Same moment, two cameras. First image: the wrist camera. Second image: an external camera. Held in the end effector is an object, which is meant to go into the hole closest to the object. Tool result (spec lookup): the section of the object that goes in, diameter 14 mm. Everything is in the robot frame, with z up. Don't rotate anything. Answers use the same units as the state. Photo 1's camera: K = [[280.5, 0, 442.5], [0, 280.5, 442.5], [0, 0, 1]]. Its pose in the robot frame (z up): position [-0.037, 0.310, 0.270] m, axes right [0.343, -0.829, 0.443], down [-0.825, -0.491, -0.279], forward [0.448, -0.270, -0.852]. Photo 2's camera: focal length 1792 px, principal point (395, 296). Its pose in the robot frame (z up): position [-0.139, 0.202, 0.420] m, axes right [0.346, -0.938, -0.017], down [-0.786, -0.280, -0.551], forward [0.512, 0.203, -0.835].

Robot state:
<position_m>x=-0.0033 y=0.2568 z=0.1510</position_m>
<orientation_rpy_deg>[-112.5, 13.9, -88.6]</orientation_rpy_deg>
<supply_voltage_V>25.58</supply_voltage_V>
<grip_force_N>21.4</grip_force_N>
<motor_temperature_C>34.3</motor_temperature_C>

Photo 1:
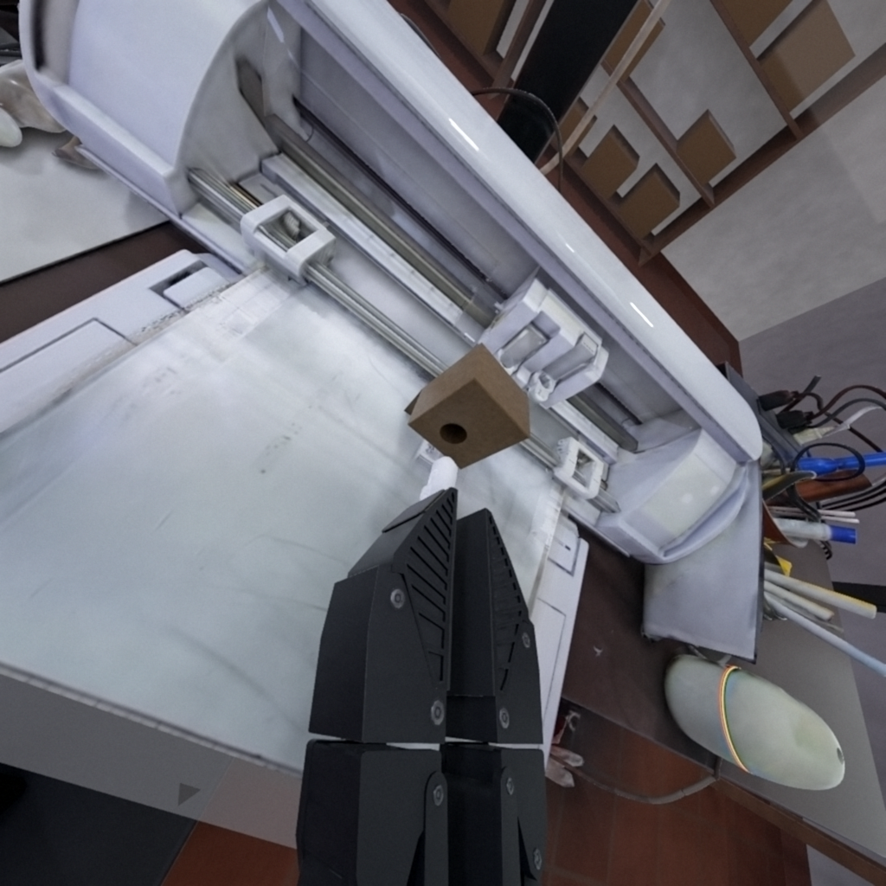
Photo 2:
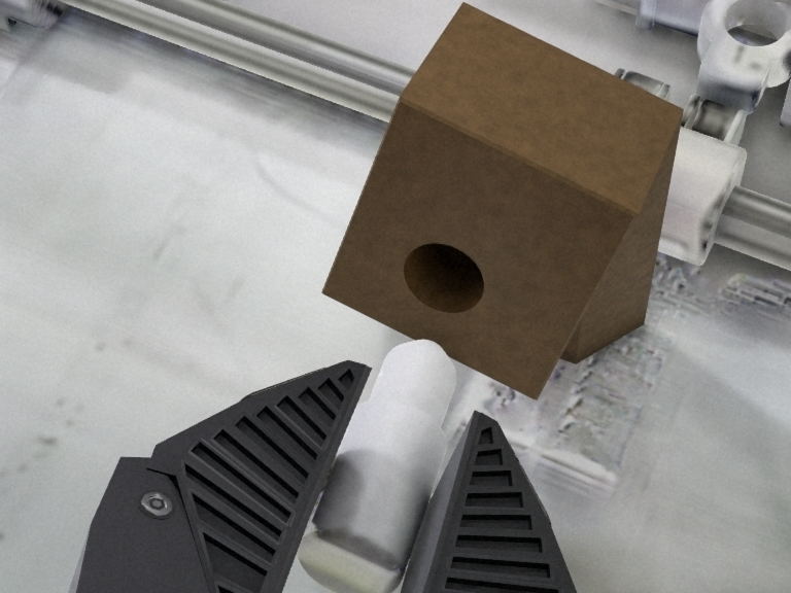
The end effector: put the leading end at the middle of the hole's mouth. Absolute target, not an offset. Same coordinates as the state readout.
x=0.0125 y=0.2593 z=0.1519
